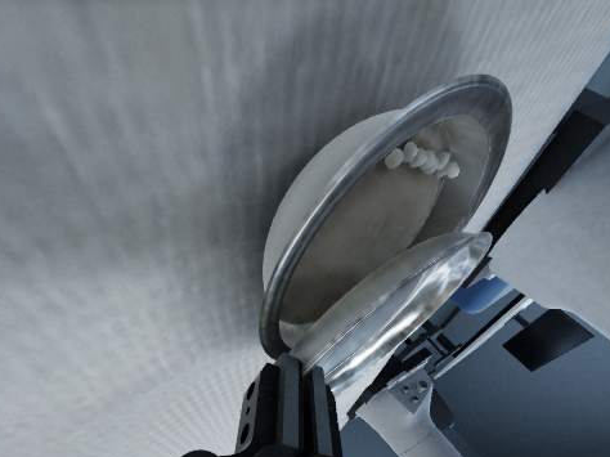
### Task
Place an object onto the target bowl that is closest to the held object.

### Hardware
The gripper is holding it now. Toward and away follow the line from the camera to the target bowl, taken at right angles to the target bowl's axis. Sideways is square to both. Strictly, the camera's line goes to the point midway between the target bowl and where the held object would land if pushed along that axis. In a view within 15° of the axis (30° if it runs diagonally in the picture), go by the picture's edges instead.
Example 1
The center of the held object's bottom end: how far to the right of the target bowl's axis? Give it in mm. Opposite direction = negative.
-31.7

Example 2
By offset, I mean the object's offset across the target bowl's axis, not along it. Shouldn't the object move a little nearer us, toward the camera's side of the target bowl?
Yes

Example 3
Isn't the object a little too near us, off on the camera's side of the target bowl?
No

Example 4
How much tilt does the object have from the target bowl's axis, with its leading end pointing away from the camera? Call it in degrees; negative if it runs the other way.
-5
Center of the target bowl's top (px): (381, 267)
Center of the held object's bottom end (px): (351, 330)
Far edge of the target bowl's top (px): (401, 302)
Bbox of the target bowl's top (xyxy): [261, 77, 514, 364]
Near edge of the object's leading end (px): (316, 315)
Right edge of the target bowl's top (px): (512, 136)
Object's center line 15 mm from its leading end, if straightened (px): (370, 350)
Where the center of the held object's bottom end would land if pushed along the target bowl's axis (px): (342, 320)
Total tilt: 5°
